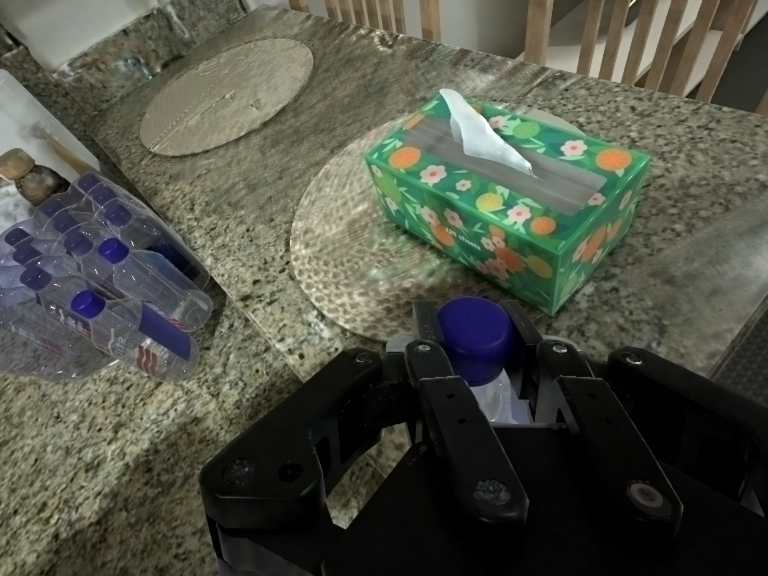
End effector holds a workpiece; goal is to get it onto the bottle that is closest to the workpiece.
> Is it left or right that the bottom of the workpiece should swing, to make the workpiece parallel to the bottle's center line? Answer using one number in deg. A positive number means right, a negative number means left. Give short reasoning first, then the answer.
Bottom at (466, 354)
20 mm back along its center line: (474, 322)
If it were straight, that would be at (461, 331)
The difference has a component of 14.8 px right
At about 2.83 px/mm, that's 14.8 / 2.83 = 5.2 mm
Its tail end leans asin(5.2 / 20) = 15° that way, so its bottom points left
Answer: 15
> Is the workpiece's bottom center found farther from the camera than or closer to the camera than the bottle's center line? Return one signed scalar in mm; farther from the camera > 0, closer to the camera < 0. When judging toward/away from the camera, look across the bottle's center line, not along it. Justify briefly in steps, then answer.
Bottom at (466, 354), bottle at (470, 387)
Gap along the axis ≈ 22.7 mm
Pushed straight on, it lands at (472, 376)
Its miss has a component of 10.6 px farther from the camera
Scale that way ≈ 2.21 px/mm
Offset = 10.6 / 2.21 = 4.8 mm
Answer: 4.8
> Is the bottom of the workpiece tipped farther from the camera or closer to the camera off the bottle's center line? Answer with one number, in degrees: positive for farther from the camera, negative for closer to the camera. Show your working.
Bottom at (466, 354)
20 mm back along its center line: (474, 322)
If it were straight, that would be at (461, 331)
The difference has a component of 6.4 px farther from the camera
At about 2.47 px/mm, that's 6.4 / 2.47 = 2.6 mm
Its tail end leans asin(2.6 / 20) = 7° that way, so its bottom points closer to the camera
Answer: -7
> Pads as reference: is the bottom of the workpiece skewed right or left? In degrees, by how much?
Right, 1 deg
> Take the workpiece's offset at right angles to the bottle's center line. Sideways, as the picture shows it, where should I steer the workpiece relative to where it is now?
Further left
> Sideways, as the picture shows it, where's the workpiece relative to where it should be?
Too far right
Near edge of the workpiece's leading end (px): (477, 387)
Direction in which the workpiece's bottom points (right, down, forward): [0.02, 0.70, 0.72]
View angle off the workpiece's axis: 36 deg
